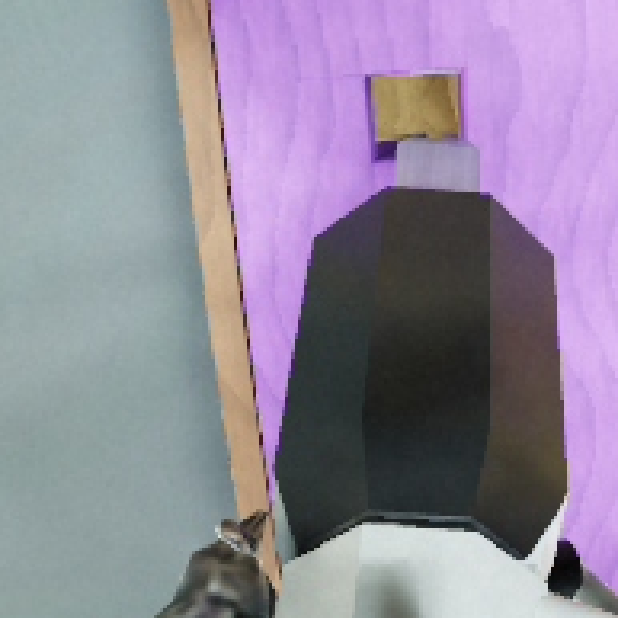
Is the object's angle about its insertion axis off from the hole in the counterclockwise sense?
No.
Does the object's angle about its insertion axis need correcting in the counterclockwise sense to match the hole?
Yes.
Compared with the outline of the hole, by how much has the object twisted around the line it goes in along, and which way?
Clockwise, 6°.
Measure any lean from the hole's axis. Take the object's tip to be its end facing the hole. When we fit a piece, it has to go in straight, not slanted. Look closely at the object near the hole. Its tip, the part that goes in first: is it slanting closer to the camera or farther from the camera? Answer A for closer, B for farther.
A
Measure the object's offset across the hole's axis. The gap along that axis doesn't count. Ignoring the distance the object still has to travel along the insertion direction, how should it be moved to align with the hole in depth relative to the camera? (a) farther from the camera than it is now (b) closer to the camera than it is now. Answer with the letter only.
b
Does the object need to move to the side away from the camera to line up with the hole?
No
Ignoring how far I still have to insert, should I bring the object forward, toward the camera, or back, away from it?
I should bring it forward.
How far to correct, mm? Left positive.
1.5 mm
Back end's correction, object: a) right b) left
a
